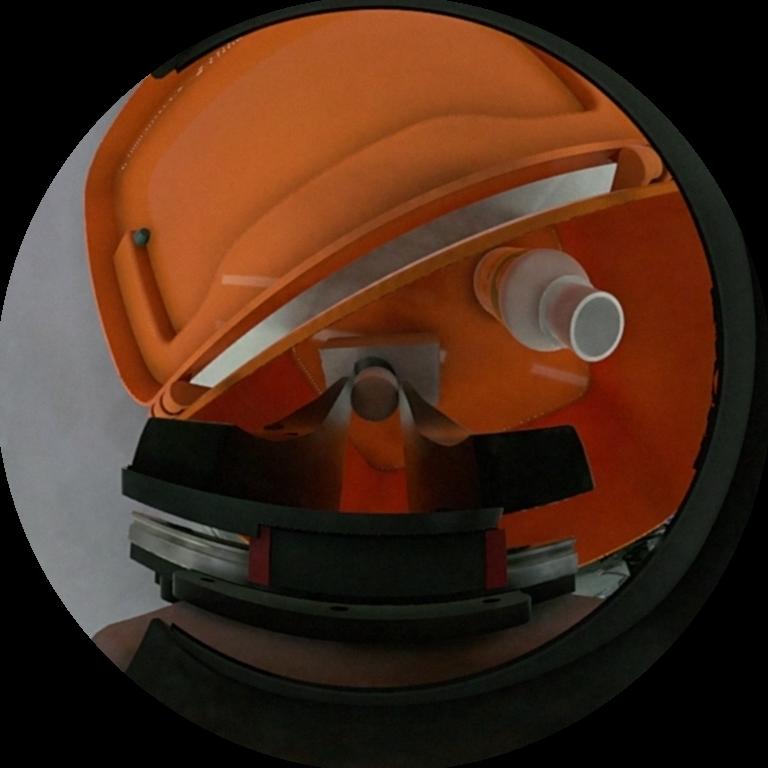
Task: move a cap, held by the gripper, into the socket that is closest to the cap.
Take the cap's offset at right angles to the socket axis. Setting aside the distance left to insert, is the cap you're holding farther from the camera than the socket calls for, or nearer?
Farther

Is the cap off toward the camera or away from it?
away

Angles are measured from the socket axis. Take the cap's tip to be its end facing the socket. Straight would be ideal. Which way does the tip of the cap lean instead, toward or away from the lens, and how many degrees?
Away from the lens, 13°

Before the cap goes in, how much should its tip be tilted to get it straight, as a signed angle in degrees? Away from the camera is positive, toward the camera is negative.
-13°

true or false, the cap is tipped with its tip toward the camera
false

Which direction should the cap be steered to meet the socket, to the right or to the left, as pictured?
It should be steered to the left.

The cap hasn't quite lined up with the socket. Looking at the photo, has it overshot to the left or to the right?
It has overshot to the right.
